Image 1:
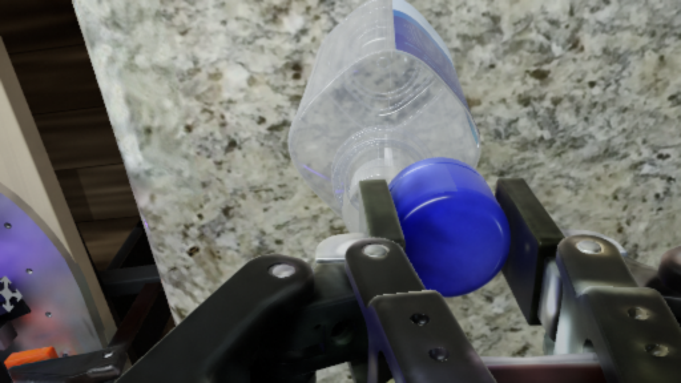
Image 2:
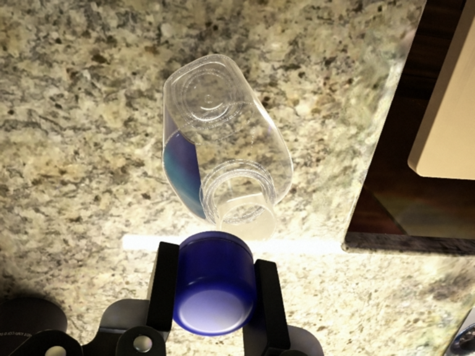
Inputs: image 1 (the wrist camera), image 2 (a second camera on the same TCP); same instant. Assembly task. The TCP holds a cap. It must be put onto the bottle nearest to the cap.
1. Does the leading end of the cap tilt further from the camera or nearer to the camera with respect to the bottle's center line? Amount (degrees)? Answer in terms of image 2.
0°
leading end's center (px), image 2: (212, 262)
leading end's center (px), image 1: (435, 209)
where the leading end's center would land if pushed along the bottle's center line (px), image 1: (432, 186)
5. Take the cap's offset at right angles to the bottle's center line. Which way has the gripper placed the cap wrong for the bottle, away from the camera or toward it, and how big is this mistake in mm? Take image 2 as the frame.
Away from the camera, 1.5 mm.
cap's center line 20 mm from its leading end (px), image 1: (449, 243)
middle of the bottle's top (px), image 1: (383, 212)
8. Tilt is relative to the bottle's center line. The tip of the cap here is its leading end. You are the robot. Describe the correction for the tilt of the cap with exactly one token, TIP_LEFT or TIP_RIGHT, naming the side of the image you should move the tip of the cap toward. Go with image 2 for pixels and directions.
TIP_LEFT
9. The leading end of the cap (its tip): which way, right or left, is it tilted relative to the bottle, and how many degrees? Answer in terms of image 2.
Right, 6°
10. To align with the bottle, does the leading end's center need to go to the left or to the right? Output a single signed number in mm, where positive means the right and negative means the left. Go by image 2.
+16.4
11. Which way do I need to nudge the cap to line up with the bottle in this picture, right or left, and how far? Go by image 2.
Right, 16.4 mm
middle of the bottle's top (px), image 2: (247, 226)
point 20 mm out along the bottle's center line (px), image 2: (257, 258)
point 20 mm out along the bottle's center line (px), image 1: (384, 246)
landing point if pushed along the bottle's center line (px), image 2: (209, 238)
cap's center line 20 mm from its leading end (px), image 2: (212, 303)
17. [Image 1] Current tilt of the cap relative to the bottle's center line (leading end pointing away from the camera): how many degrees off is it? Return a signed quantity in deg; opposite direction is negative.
+3
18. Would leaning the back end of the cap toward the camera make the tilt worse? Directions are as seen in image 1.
Yes
